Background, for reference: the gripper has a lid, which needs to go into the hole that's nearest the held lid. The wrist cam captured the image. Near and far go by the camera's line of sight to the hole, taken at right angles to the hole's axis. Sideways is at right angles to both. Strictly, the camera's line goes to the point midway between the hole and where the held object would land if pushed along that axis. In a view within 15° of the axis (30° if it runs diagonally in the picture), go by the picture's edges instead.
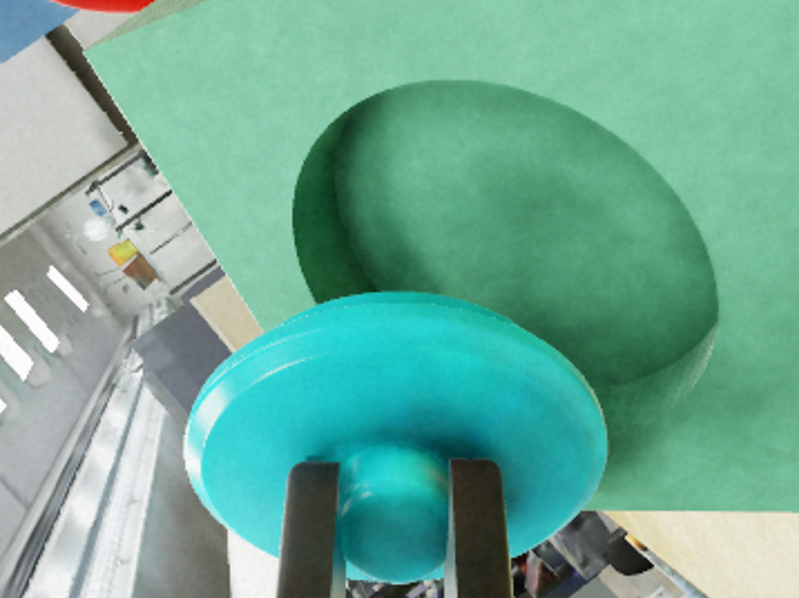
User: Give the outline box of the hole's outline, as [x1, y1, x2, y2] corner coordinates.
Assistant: [292, 79, 718, 446]
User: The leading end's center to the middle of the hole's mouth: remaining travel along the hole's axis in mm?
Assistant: 10.1 mm
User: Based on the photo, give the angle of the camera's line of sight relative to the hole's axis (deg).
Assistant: 43°
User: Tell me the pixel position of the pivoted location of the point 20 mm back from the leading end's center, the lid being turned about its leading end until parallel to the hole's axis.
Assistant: (334, 517)
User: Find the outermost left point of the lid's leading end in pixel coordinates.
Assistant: (233, 368)
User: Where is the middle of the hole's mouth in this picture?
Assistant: (490, 288)
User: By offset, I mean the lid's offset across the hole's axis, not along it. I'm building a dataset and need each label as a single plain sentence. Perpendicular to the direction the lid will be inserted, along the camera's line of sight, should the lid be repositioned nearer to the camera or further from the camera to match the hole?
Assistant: It should be repositioned nearer to the camera.
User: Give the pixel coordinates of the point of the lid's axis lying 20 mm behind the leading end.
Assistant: (396, 529)
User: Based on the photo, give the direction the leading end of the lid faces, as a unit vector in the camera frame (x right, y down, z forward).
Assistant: [-0.01, -0.74, 0.68]
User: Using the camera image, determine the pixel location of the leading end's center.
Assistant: (398, 413)
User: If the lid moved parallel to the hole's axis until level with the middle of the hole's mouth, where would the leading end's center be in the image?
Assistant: (427, 367)
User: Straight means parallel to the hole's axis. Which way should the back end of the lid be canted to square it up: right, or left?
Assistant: It should be canted left.
